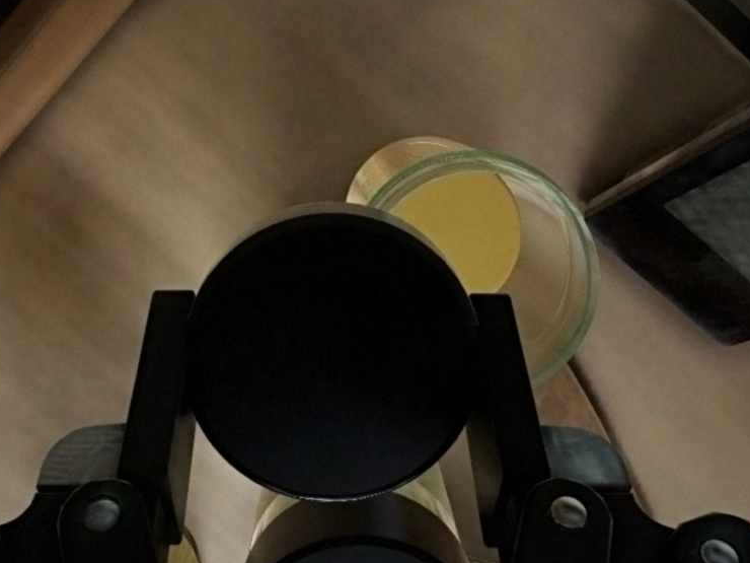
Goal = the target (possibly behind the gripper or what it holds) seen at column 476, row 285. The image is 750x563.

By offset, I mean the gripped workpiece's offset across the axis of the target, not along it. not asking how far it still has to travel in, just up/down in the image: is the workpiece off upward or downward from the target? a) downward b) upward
a
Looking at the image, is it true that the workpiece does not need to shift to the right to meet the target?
No
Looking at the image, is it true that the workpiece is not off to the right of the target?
Yes
